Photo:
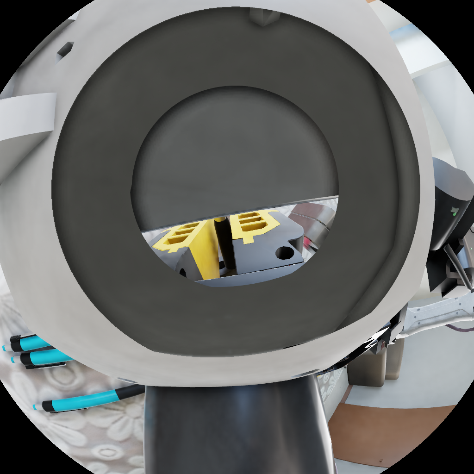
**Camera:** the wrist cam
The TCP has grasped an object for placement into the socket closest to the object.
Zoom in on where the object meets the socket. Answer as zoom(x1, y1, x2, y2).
zoom(170, 190, 270, 290)
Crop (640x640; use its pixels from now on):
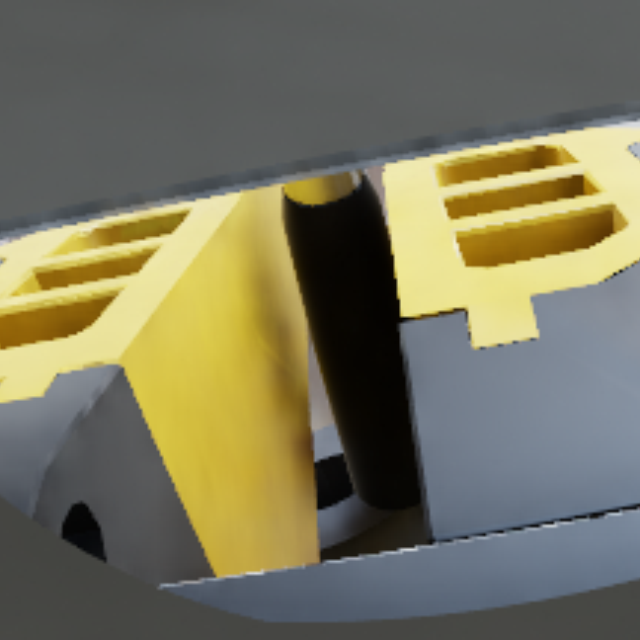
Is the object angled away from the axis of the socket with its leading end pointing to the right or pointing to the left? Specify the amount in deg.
left, 5.8°
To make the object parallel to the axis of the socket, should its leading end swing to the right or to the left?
right
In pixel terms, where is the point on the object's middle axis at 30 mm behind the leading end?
(342, 263)
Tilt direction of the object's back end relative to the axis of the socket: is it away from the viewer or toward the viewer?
toward
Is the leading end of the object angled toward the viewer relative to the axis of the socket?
no
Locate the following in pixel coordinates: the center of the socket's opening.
(325, 482)
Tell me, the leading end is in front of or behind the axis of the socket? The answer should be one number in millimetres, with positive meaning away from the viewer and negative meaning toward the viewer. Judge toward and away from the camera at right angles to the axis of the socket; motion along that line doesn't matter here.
-9
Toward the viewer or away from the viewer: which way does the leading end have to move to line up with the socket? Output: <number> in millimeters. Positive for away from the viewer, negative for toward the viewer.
9
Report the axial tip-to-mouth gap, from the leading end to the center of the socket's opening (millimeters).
2 mm
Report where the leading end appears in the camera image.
(396, 474)
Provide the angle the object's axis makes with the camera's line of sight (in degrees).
43.5°
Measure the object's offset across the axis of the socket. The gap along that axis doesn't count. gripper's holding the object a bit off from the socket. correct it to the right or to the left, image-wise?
to the left
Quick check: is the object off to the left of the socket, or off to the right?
It's off to the right.
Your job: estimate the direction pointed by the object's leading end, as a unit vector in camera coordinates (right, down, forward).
[0.15, 0.76, 0.63]
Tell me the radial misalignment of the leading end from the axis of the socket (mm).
12 mm
